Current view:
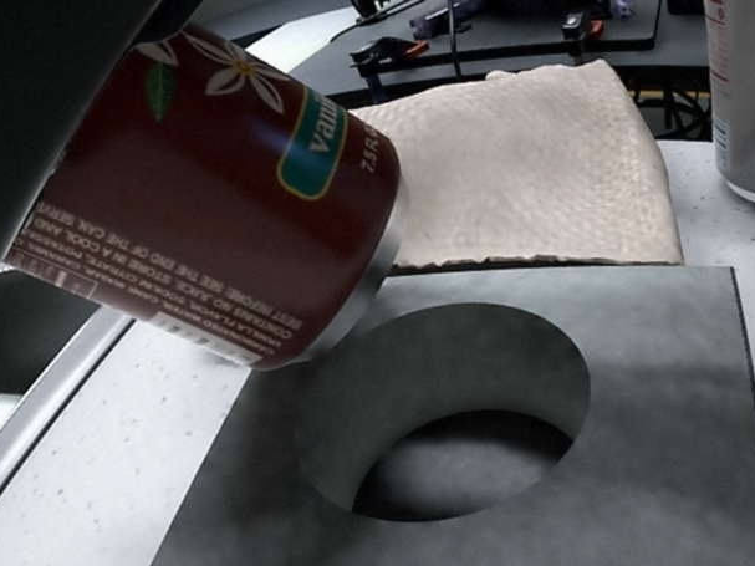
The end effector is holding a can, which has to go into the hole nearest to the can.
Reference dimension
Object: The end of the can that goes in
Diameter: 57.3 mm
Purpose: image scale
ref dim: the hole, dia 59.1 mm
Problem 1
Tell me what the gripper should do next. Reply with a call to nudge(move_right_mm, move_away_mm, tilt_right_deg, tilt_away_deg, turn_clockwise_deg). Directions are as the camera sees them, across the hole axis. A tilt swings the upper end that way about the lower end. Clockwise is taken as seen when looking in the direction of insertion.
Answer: nudge(8.8, -32.6, 36, -1, 0)

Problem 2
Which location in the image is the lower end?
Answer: (343, 265)

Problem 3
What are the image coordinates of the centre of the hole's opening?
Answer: (437, 395)

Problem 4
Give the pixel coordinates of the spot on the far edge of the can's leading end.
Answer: (330, 222)

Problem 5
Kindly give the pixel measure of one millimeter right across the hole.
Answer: 5.2

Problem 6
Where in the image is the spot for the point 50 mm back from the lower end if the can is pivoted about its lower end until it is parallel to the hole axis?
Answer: (256, 54)

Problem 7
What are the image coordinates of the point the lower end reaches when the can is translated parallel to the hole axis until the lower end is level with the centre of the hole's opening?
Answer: (365, 320)

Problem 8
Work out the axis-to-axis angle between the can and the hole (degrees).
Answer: 35.9 degrees
